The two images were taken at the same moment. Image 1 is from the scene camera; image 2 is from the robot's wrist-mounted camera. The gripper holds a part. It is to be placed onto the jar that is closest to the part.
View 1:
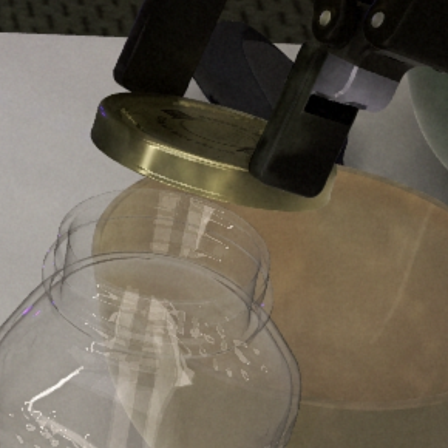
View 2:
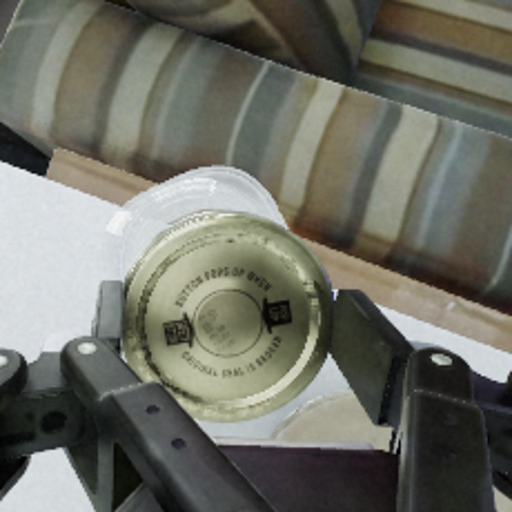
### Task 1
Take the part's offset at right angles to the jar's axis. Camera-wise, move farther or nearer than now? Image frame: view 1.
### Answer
Nearer

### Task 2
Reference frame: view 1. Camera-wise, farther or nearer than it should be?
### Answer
Farther

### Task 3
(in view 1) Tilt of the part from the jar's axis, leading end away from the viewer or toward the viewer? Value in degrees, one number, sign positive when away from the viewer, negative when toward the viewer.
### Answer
-16

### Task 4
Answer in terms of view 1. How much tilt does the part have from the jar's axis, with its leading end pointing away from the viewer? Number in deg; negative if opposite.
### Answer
-16

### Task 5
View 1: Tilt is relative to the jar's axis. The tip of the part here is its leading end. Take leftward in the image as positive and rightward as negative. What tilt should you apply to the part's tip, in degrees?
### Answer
-5°

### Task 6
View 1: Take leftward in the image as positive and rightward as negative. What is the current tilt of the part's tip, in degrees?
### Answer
5°

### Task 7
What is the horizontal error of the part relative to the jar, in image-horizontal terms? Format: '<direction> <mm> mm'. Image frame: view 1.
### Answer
right 8 mm

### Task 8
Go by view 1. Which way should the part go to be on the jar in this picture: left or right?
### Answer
left
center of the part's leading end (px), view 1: (209, 166)
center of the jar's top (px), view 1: (165, 243)
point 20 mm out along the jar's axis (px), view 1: (176, 180)
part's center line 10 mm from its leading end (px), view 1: (219, 132)
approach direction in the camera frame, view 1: [-0.13, 0.83, 0.54]
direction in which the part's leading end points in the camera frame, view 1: [-0.25, 0.92, 0.29]
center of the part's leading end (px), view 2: (222, 313)
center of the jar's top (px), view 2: (195, 262)
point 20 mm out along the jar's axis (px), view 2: (193, 259)
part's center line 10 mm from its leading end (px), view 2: (228, 323)
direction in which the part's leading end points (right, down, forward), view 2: [-0.01, -0.18, 0.98]
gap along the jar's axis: 15 mm
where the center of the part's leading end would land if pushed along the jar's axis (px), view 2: (222, 311)
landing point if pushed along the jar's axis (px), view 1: (200, 215)

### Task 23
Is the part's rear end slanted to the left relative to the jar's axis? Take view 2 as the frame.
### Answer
no

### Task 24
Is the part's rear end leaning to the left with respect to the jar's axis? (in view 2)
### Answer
no
